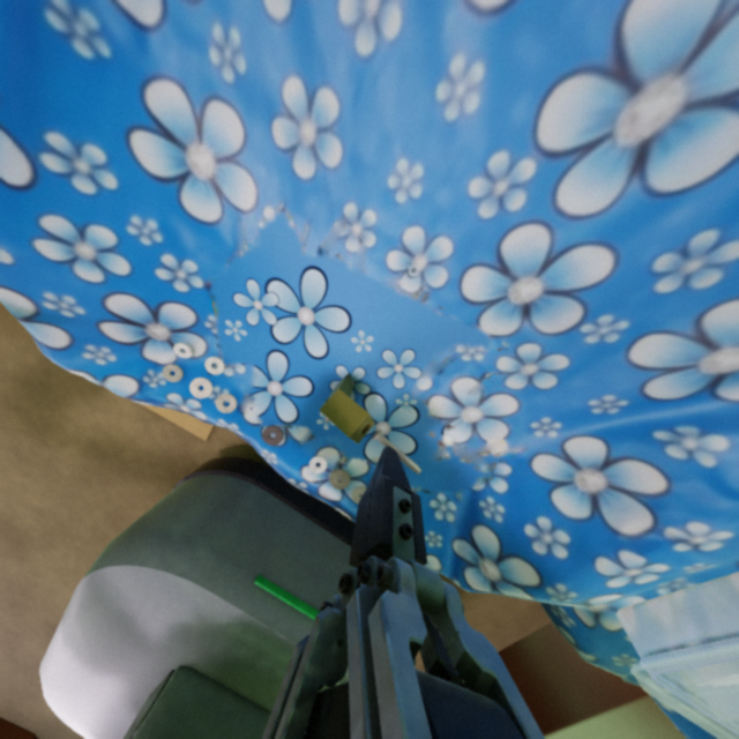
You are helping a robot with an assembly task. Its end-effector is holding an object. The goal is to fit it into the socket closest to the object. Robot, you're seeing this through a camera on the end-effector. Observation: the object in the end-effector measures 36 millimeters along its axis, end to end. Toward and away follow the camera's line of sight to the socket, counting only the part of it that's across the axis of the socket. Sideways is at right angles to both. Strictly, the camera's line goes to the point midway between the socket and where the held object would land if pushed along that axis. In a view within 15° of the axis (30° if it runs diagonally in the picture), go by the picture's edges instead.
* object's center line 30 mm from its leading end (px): (412, 465)
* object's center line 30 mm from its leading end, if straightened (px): (413, 466)
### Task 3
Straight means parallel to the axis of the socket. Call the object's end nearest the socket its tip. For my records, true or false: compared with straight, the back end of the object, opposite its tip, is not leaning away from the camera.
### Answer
False
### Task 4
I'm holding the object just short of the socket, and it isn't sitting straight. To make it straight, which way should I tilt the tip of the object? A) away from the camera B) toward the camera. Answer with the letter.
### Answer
A
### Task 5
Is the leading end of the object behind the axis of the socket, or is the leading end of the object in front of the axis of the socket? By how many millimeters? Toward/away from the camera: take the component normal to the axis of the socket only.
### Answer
Unclear from this view: probably between 12 mm in front and 0 mm. I'd look again from closer, or from another side.
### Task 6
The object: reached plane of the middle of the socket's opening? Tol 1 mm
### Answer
no
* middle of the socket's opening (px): (366, 429)
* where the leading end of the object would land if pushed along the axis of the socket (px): (366, 426)
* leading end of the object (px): (375, 433)
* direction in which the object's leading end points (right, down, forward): [-0.77, -0.62, 0.16]
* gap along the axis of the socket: 7 mm
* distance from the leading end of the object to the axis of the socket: 4 mm
